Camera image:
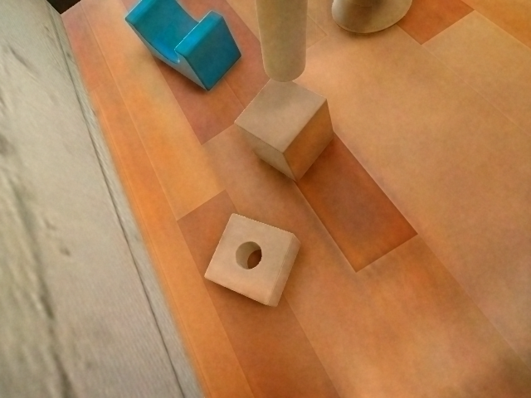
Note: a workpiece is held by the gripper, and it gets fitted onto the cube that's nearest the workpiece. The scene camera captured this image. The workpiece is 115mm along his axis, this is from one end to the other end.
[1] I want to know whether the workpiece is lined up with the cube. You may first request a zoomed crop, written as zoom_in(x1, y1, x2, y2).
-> zoom_in(140, 0, 390, 250)
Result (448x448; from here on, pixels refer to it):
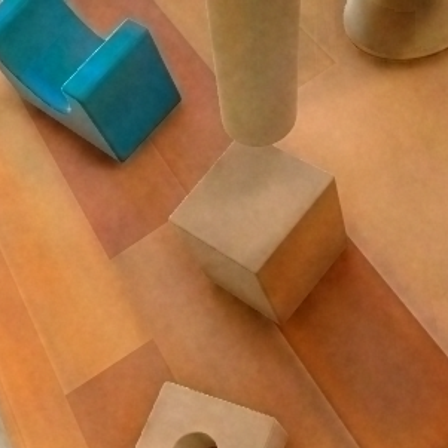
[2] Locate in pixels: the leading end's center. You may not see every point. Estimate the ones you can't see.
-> (259, 116)
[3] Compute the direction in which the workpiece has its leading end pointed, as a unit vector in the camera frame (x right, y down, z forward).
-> [0.11, 0.30, 0.95]
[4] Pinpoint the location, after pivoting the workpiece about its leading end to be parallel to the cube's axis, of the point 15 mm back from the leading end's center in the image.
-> (240, 59)
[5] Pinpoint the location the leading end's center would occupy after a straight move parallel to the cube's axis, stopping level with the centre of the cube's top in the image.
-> (277, 171)
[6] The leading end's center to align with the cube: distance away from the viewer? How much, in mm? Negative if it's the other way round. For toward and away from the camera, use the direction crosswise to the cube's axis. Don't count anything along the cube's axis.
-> -3.8
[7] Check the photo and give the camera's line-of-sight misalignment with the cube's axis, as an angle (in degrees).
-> 38
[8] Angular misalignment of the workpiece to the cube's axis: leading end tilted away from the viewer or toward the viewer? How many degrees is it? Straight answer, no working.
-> 7° away
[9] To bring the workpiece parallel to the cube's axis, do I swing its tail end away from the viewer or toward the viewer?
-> Away
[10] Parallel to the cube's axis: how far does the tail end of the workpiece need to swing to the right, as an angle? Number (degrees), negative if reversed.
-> -9
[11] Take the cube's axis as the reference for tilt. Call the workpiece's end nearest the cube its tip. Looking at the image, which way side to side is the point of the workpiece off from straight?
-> Left
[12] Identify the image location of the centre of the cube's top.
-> (248, 197)
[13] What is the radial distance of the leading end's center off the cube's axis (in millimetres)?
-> 9.3
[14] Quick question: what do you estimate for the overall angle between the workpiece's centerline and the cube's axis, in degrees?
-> 11
